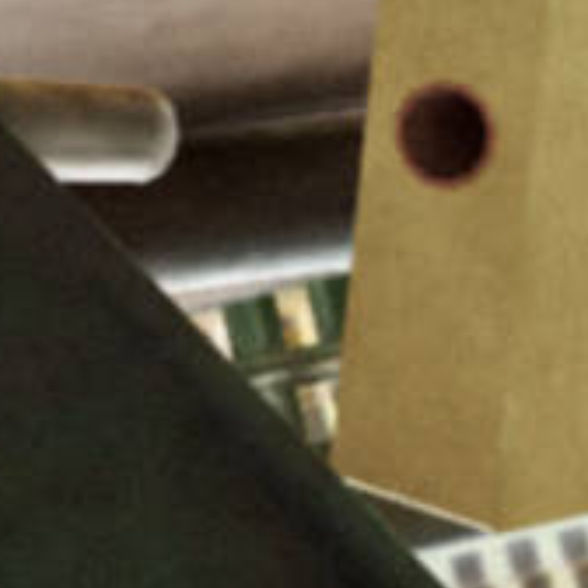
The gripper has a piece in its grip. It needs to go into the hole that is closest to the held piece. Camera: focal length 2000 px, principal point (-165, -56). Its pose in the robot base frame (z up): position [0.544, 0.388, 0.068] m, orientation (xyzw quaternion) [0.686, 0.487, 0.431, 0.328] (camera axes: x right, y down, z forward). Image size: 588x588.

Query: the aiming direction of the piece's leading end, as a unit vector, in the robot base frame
[0.72, 0.69, 0.03]
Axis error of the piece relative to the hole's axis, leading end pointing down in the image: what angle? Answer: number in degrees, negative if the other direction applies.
+2
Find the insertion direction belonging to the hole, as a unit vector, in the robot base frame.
[0.72, 0.69, 0.00]
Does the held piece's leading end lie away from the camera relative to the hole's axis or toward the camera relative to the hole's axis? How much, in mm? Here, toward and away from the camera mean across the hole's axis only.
toward, 2 mm
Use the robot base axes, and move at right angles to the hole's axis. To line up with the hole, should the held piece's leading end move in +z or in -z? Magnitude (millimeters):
-z, 1 mm
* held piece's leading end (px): (139, 133)
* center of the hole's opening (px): (443, 133)
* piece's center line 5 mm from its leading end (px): (77, 131)
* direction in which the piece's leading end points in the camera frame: [0.78, 0.09, 0.62]
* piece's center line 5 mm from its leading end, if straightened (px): (78, 133)
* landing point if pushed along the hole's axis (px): (467, 135)
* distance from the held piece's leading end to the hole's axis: 2 mm
